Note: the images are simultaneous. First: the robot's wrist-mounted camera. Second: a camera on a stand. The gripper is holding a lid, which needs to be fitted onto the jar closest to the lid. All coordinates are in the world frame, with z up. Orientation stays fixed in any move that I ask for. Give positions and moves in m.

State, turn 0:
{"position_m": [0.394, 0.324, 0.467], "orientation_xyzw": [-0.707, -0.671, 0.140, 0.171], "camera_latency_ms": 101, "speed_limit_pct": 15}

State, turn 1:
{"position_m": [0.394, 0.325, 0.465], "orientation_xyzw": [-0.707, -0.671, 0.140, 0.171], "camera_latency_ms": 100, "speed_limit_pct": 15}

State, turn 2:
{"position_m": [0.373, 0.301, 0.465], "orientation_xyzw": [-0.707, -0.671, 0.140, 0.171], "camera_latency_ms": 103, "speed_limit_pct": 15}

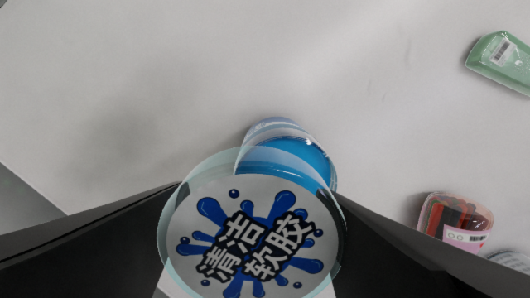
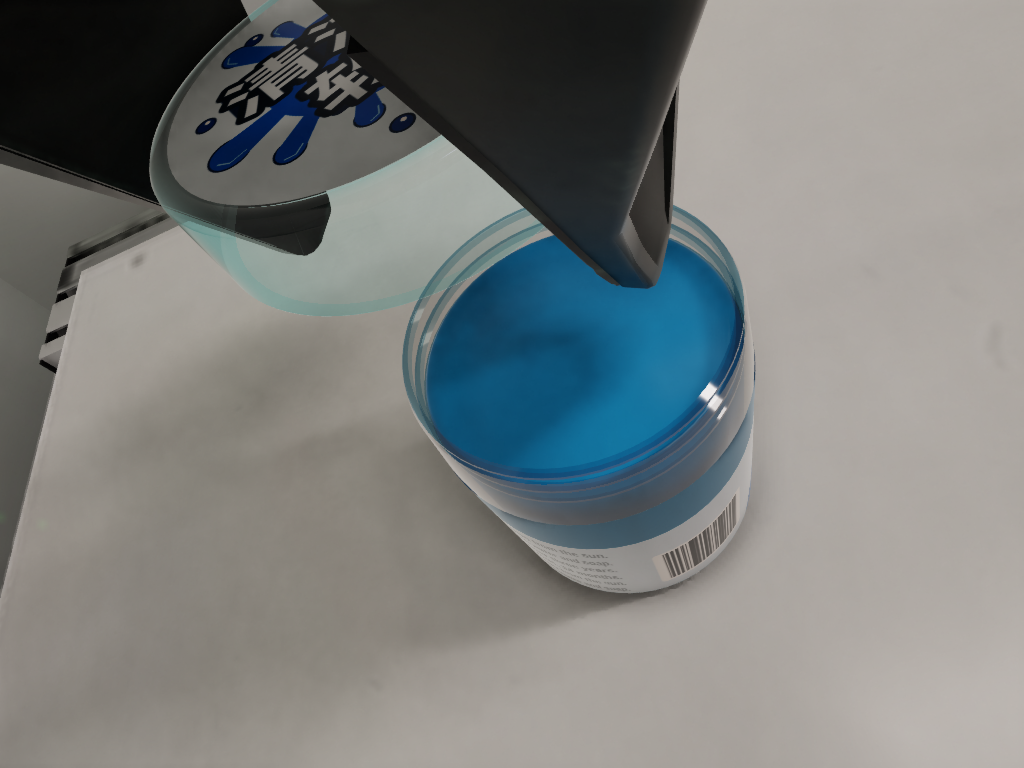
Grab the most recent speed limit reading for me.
15%
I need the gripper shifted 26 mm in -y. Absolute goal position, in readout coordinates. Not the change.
[0.373, 0.275, 0.465]
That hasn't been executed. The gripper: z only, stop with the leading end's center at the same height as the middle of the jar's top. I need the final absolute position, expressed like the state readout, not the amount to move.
[0.373, 0.301, 0.431]
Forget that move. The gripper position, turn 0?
[0.394, 0.324, 0.467]
